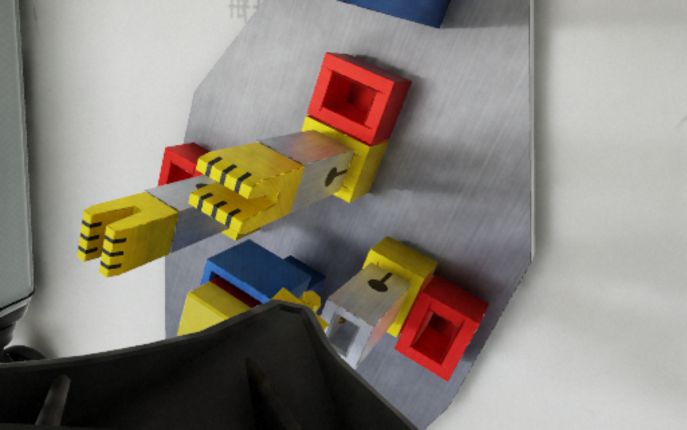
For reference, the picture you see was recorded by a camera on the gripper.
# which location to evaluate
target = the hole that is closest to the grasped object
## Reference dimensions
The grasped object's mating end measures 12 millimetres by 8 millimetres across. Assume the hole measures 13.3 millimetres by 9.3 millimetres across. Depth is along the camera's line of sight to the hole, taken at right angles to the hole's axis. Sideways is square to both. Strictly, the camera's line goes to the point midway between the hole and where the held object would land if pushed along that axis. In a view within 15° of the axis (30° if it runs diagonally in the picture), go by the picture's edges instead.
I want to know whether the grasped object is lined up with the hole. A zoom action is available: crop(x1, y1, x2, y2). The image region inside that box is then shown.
crop(230, 220, 420, 410)
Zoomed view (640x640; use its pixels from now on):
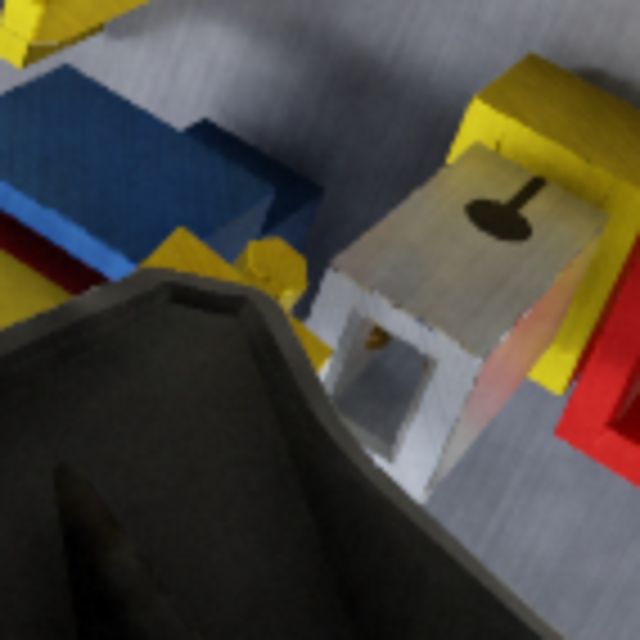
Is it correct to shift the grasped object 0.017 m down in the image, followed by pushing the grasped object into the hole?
Not yet. Tilt the grasped object's tail end 6.7 deg up in the image and 7.9 deg away from the camera, pivoting on its leading end. Turn it 14.0 deg counterclockwise, as seen from its tail end. Then make that move, and push it straight in.
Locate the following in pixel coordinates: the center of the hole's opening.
(373, 387)
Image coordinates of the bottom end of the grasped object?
(264, 284)
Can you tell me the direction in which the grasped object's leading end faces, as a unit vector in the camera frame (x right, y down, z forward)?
[0.27, -0.24, 0.93]
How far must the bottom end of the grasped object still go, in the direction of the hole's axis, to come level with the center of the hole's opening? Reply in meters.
0.003 m
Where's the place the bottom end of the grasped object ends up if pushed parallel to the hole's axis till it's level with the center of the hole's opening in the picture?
(279, 272)
